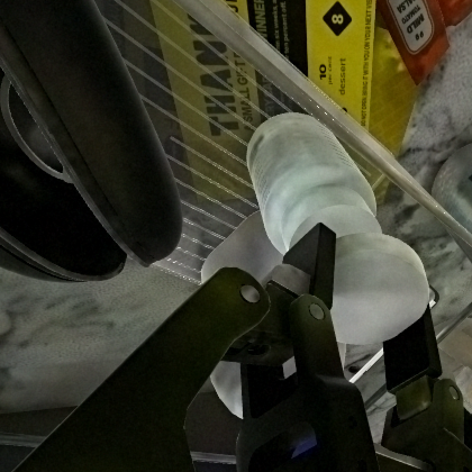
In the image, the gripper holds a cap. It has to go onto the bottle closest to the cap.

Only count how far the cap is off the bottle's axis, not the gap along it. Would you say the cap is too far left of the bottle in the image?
No
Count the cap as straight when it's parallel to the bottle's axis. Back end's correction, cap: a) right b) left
a
